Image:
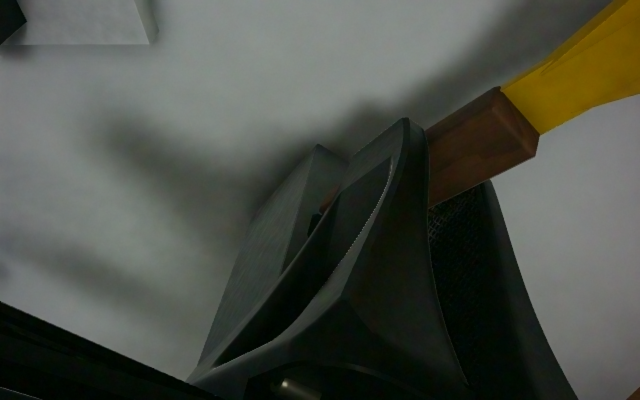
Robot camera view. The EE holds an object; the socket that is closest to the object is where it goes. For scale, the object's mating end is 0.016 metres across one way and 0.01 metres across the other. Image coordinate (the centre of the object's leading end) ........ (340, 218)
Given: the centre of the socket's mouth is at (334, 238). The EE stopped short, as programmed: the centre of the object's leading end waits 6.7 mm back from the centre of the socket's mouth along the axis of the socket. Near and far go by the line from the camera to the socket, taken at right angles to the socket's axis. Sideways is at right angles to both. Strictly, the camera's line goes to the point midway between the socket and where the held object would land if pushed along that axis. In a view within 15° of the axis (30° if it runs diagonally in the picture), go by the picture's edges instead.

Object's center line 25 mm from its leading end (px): (399, 185)
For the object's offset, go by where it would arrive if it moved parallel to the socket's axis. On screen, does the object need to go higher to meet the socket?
No
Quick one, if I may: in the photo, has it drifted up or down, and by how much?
Up, 3 mm
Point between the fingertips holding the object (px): (417, 169)
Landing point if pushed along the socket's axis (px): (328, 229)
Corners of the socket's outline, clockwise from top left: (313, 210), (360, 237), (355, 266), (305, 239)
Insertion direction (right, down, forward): [-0.53, 0.52, 0.67]
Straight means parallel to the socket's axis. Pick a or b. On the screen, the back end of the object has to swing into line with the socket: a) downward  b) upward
b
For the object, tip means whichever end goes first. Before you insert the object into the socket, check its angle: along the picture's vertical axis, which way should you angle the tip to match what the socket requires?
Down
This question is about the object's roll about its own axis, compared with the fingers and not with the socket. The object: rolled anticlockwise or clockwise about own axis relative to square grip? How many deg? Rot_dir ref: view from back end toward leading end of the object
Clockwise, 12 deg
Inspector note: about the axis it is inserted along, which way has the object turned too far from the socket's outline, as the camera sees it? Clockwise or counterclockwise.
clockwise
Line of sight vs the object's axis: 45 deg
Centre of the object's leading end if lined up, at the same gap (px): (346, 227)
